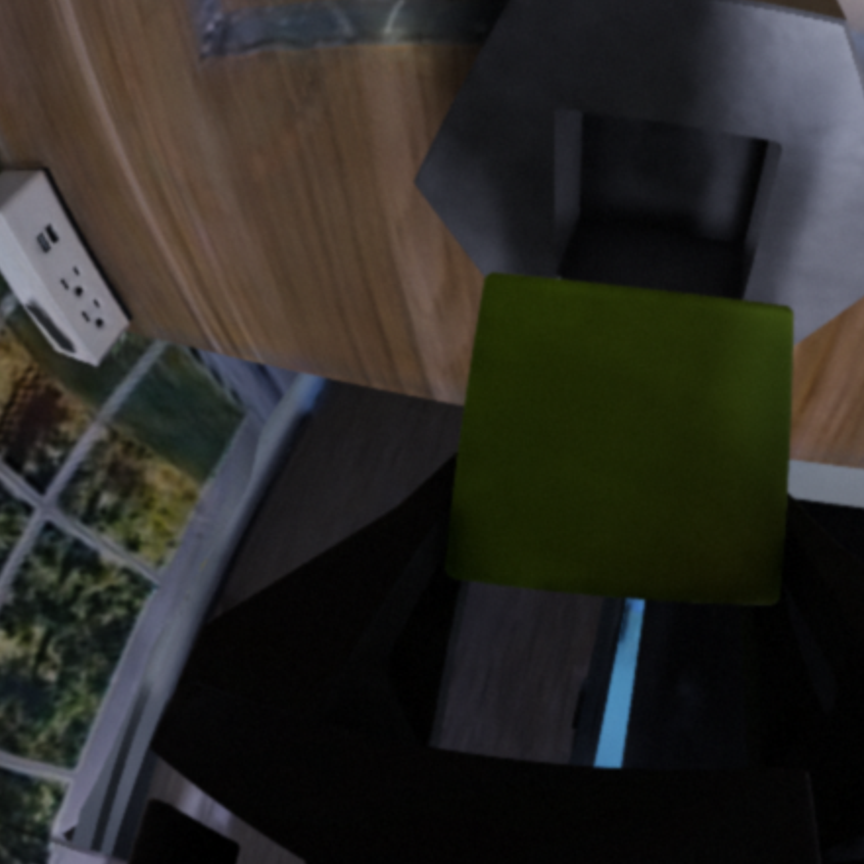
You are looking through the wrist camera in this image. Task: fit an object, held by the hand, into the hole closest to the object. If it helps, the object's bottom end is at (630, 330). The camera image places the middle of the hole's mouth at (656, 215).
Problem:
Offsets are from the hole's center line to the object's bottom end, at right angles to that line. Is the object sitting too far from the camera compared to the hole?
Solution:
No
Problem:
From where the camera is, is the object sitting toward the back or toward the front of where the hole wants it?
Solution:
front
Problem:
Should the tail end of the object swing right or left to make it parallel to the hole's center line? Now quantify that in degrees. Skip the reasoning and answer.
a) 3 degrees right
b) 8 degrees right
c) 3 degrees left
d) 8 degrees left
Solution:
d
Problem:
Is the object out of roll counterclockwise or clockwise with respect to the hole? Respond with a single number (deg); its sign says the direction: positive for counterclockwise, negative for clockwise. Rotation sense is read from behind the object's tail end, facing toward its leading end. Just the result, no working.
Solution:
-4
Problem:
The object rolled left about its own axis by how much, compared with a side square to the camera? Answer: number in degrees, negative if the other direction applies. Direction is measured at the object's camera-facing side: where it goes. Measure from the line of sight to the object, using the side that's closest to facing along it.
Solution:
-3
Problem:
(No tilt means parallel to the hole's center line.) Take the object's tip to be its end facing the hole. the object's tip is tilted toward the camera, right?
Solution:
yes
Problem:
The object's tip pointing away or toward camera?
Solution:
toward
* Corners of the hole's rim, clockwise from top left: (554, 108), (783, 143), (740, 308), (555, 276)
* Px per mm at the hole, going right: 3.6
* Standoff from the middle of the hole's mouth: 45 mm
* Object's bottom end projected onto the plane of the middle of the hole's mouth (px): (658, 213)
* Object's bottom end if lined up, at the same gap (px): (628, 333)
